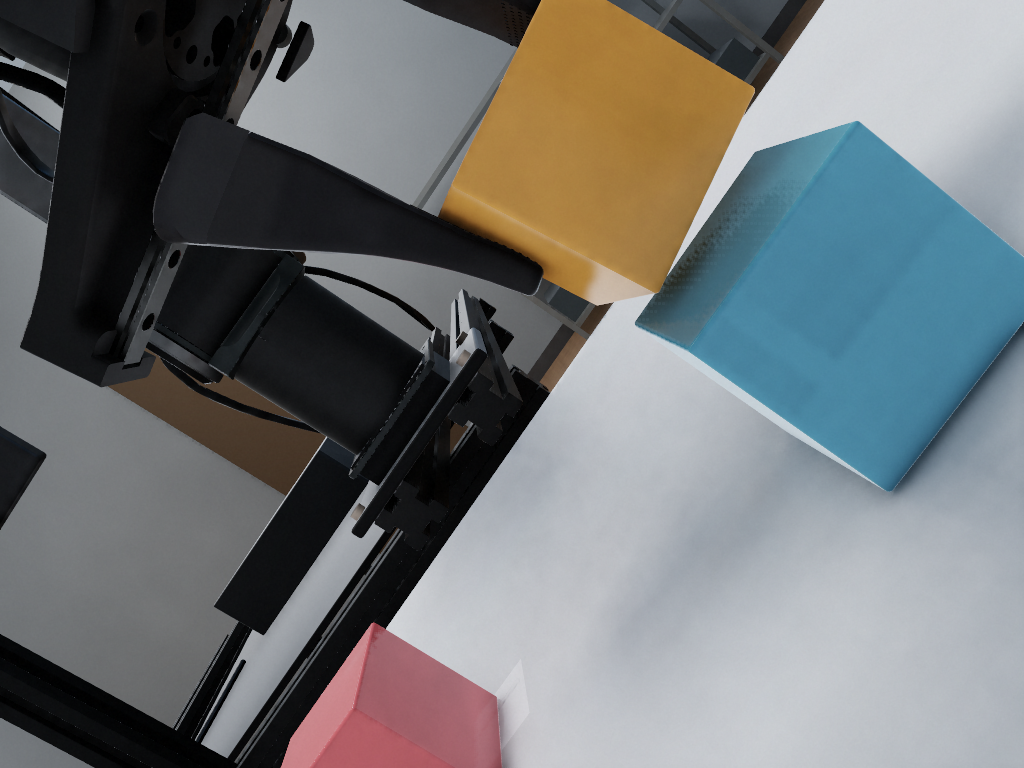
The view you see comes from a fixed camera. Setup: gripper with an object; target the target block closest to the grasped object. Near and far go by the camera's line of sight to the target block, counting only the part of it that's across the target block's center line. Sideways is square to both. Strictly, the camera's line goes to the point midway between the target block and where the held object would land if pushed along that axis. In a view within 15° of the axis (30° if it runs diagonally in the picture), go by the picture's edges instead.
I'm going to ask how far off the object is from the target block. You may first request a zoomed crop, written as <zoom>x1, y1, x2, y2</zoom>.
<zoom>430, 0, 980, 550</zoom>
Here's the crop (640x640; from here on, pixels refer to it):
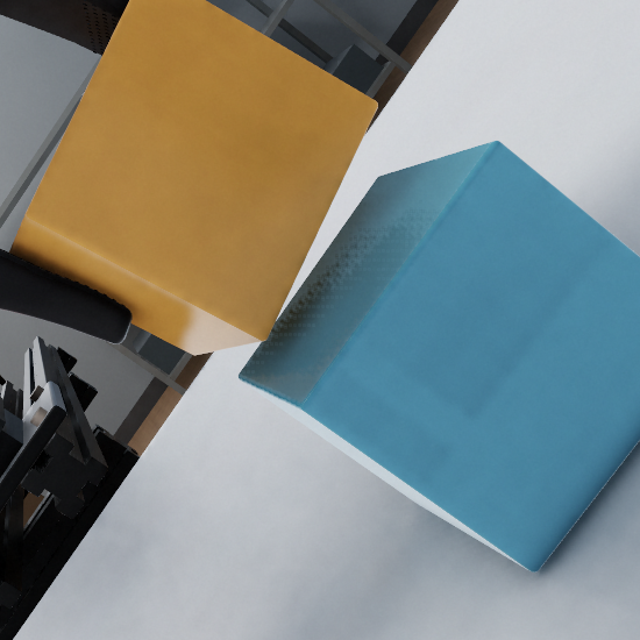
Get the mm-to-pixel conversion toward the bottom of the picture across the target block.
7.2
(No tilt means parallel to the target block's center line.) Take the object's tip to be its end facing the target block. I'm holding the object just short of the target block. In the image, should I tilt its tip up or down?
Down
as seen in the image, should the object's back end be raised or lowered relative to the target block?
it should be raised.
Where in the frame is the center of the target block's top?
[344, 275]
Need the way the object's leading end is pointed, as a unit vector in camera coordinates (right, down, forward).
[0.89, 0.44, 0.16]
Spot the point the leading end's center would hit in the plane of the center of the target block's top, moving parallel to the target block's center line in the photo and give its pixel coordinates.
[305, 264]
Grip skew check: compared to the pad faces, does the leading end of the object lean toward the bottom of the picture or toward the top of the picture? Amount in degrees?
2° down
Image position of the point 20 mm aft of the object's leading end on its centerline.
[174, 187]
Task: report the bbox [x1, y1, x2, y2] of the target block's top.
[232, 135, 498, 410]
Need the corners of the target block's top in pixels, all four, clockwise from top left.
[378, 171], [498, 135], [299, 410], [232, 376]
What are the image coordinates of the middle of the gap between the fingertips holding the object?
[187, 210]
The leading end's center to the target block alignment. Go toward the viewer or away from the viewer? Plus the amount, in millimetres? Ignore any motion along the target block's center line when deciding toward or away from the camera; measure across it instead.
24.1 mm toward
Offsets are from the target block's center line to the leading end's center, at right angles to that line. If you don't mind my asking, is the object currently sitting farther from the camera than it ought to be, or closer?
farther
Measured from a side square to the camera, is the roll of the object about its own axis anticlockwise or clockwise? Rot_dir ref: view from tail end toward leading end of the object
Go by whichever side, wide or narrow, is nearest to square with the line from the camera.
anticlockwise
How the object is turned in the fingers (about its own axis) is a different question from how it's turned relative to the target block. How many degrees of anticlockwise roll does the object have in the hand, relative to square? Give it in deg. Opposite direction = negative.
10
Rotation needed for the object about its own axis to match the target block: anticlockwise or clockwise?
clockwise
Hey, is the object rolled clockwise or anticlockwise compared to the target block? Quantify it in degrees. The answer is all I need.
9° anticlockwise
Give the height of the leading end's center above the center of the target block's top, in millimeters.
5.9
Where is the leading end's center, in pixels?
[278, 244]
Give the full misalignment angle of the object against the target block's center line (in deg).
8
